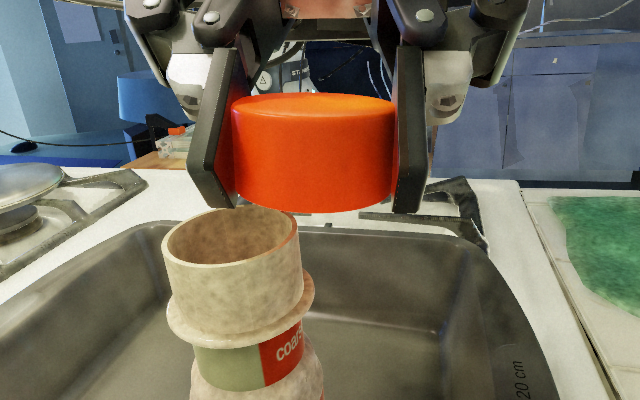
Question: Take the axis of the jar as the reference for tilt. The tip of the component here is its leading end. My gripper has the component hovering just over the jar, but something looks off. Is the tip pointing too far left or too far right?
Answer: Too far left.
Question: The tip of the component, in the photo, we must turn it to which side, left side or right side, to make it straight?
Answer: right
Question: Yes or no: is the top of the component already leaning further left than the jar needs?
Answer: no
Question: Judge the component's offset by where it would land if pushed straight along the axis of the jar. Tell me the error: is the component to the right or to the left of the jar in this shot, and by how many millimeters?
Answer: To the right, 24.8 millimeters
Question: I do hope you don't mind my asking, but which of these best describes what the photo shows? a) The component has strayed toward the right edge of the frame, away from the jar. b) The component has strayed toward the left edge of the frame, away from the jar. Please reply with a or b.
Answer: a
